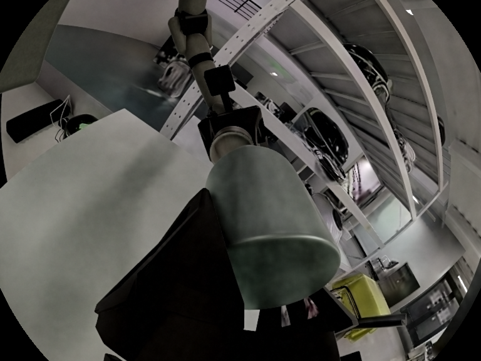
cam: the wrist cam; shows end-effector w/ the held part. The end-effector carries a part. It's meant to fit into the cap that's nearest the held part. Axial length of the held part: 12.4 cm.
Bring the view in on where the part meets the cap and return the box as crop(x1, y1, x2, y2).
crop(100, 90, 330, 320)
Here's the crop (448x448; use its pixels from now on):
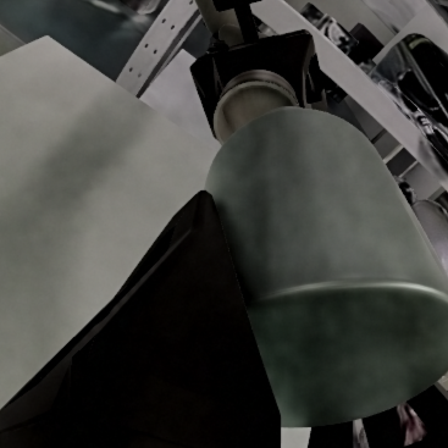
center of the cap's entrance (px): [257, 123]
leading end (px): [288, 145]
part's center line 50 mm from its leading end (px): [297, 202]
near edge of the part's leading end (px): [288, 106]
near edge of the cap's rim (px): [255, 84]
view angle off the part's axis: 26 degrees
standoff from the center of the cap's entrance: 27.8 mm
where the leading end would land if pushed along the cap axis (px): [285, 123]
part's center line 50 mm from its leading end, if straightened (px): [295, 203]
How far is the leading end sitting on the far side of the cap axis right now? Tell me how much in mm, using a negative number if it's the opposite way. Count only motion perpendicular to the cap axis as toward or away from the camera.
0.6
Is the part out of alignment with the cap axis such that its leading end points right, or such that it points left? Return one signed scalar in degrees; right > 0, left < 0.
-1
